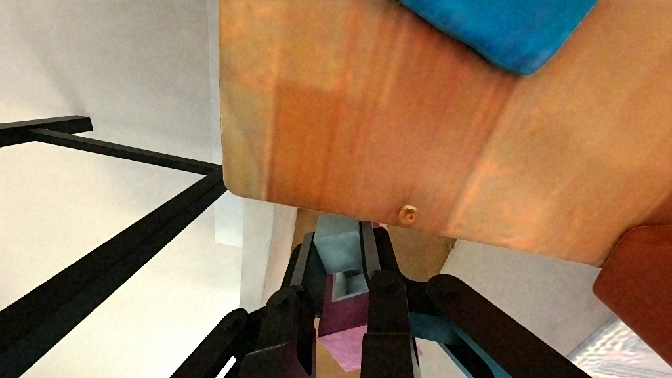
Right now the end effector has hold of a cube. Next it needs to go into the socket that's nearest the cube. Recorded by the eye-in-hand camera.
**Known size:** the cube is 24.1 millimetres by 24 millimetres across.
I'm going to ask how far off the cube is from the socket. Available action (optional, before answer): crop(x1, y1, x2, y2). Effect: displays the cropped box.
crop(300, 200, 420, 320)
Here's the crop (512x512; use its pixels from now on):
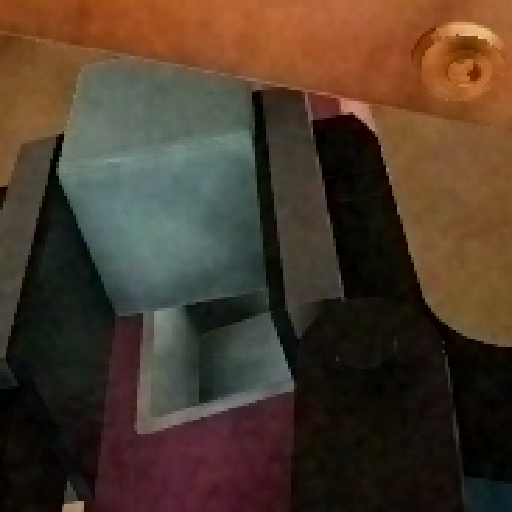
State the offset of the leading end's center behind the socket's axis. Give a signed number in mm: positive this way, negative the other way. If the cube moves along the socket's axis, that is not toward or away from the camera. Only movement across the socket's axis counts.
6.8
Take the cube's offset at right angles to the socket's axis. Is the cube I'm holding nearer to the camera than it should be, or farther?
It's farther than it should be.
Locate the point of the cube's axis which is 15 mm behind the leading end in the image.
[176, 150]
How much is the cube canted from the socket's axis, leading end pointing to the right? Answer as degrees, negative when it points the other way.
-9
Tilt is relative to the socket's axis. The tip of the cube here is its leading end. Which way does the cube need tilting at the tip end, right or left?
Right
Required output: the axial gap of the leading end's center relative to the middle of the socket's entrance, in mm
7.2
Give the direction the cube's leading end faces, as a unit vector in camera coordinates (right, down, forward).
[0.29, 0.88, 0.39]
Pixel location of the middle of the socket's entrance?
[239, 309]
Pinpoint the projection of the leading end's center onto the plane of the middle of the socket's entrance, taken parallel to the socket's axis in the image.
[228, 275]
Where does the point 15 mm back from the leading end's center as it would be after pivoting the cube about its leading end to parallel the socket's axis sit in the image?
[158, 156]
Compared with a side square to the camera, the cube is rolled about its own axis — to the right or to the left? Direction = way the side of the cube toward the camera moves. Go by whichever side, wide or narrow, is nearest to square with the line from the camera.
left
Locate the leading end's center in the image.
[206, 238]
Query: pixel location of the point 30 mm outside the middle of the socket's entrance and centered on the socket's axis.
[138, 140]
